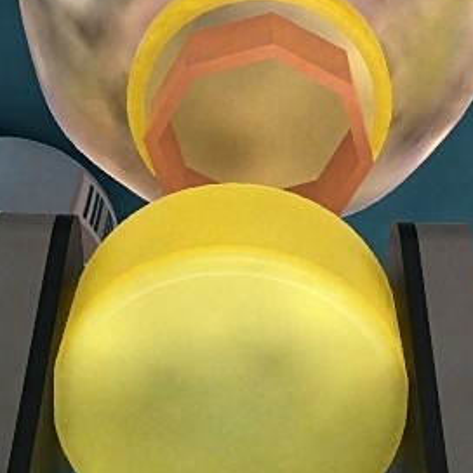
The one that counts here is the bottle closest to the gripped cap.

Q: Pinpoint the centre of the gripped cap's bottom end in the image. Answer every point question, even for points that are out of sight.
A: (235, 321)
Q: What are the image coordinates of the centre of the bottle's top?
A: (259, 151)
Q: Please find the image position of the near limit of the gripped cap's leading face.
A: (237, 177)
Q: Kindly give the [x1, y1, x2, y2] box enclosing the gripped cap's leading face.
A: [74, 177, 394, 452]
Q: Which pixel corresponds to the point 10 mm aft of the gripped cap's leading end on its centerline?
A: (231, 386)
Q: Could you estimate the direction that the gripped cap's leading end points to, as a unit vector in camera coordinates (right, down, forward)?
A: [-0.01, -0.37, 0.93]
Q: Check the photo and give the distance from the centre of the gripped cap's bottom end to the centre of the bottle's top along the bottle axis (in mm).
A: 19.6 mm
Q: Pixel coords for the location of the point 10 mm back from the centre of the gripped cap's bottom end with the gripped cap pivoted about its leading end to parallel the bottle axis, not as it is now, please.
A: (232, 388)
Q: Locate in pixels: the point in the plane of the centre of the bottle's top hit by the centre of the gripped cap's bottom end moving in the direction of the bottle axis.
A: (238, 217)
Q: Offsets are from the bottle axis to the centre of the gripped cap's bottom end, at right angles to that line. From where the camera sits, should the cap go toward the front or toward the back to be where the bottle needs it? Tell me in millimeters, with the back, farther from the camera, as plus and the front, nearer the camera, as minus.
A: -7.8 mm
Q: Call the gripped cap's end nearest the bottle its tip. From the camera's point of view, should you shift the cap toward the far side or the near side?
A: The near side
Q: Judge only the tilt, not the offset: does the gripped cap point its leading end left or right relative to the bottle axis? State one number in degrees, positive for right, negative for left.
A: 1
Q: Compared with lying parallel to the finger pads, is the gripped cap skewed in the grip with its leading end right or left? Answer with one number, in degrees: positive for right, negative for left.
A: 1
